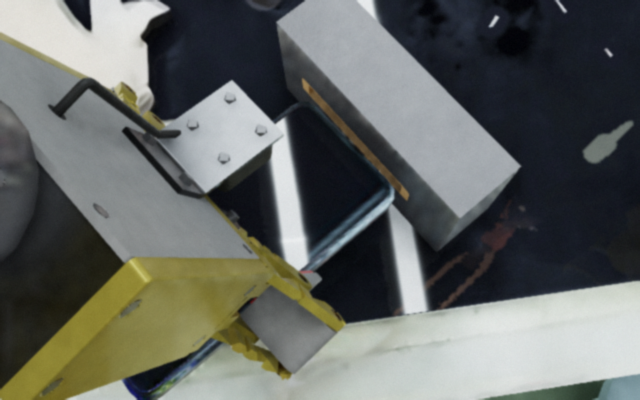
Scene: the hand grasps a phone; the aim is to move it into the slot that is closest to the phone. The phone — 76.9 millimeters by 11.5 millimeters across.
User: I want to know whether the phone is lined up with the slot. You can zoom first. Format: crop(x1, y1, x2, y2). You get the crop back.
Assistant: crop(200, 20, 460, 280)
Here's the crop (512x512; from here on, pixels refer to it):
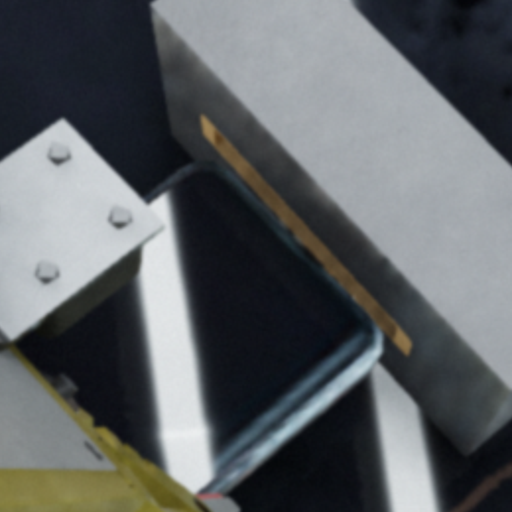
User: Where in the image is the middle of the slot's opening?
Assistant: (302, 233)
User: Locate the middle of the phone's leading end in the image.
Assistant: (297, 249)
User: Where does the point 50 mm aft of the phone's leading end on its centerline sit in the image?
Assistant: (162, 358)
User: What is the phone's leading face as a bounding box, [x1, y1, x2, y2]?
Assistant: [213, 156, 388, 344]
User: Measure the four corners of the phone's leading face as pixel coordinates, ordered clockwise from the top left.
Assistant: (216, 156), (388, 329), (380, 344), (213, 175)
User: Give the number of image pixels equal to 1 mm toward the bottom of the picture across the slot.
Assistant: 3.6
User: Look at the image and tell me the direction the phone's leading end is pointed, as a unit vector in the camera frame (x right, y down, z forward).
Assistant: [0.73, -0.61, 0.31]
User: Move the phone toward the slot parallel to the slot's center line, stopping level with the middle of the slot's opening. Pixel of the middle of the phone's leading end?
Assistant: (310, 239)
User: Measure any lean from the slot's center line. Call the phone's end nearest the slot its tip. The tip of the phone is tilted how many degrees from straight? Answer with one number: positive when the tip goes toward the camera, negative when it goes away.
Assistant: -8°
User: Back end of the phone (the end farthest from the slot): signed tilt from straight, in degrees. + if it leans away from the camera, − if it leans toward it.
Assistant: -8°
